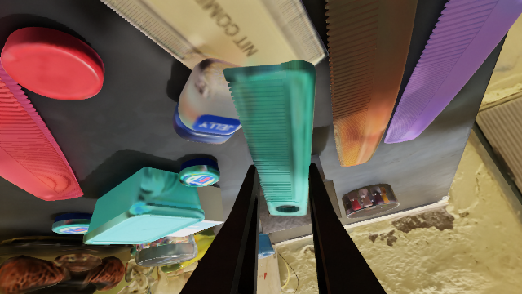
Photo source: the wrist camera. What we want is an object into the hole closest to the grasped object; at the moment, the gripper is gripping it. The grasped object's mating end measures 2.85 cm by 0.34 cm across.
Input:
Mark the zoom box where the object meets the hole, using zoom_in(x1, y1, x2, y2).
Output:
zoom_in(190, 84, 400, 294)
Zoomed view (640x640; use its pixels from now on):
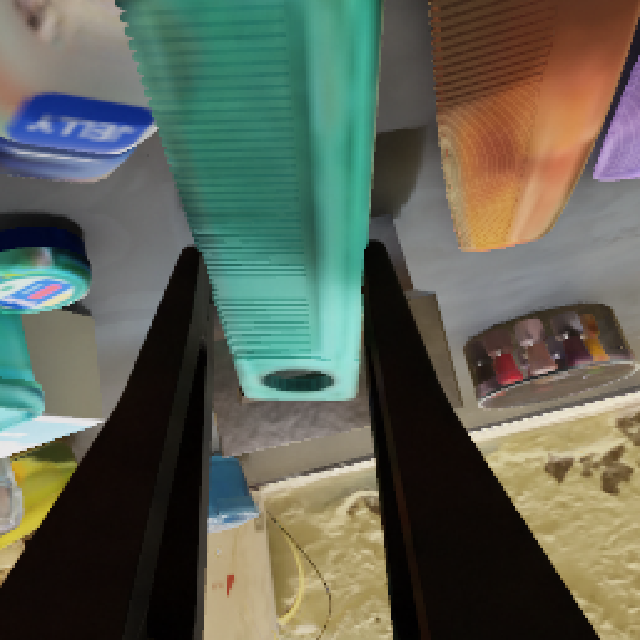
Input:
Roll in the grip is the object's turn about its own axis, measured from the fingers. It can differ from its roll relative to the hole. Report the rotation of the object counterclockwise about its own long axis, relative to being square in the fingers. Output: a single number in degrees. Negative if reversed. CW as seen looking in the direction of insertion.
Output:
-1
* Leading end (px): [300, 394]
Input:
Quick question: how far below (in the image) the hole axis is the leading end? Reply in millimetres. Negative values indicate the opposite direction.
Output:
-0.5
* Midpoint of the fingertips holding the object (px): [283, 257]
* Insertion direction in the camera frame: [0.08, 0.10, 0.99]
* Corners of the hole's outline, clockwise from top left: [235, 389], [339, 366], [343, 383], [238, 405]
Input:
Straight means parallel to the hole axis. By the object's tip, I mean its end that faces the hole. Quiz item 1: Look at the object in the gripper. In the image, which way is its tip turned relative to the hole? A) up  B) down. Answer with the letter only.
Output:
B
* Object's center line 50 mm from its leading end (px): [289, 319]
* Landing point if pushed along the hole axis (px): [298, 384]
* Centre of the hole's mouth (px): [289, 386]
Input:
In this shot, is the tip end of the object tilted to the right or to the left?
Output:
It's tilted to the right.
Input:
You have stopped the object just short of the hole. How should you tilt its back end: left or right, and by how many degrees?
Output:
Right, 4°
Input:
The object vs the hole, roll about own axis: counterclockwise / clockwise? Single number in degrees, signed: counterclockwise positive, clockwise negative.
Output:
-12
